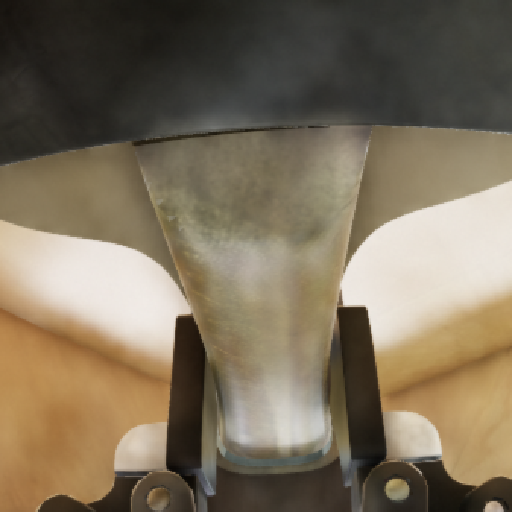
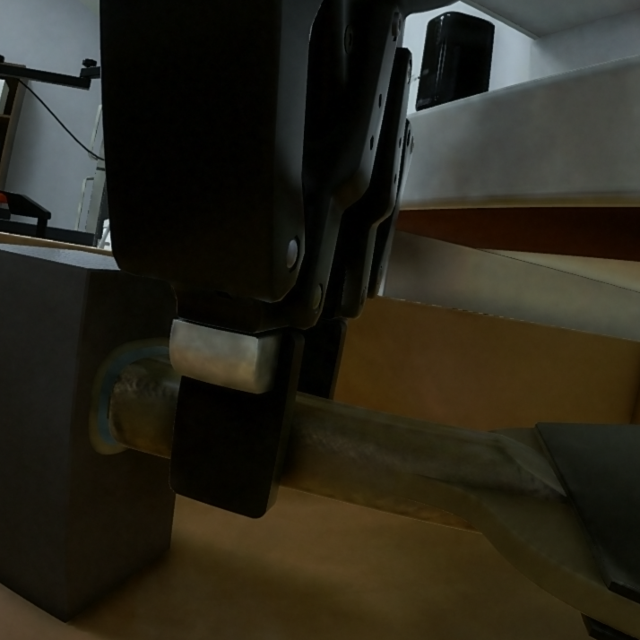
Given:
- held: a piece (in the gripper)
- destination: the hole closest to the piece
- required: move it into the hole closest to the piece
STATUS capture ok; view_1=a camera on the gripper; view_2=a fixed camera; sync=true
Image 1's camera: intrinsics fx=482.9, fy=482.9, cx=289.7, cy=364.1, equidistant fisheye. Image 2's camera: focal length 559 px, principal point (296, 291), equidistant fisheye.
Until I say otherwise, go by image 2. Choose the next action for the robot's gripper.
It's lined up and straight, so push it straight in.

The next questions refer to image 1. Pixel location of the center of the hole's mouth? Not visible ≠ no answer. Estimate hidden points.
(272, 427)

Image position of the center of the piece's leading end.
(273, 425)

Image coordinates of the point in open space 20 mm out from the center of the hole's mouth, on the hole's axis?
(271, 397)

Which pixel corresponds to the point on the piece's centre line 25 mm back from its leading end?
(271, 386)

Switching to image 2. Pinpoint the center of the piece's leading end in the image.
(143, 395)

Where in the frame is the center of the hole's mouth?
(141, 393)

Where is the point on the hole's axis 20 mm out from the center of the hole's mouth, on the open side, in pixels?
(209, 414)

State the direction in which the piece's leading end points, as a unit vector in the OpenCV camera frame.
[-0.94, -0.17, 0.30]

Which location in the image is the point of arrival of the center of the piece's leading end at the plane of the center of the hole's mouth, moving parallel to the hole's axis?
(140, 394)

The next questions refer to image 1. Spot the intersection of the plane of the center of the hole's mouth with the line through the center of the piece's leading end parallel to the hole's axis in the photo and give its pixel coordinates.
(273, 426)
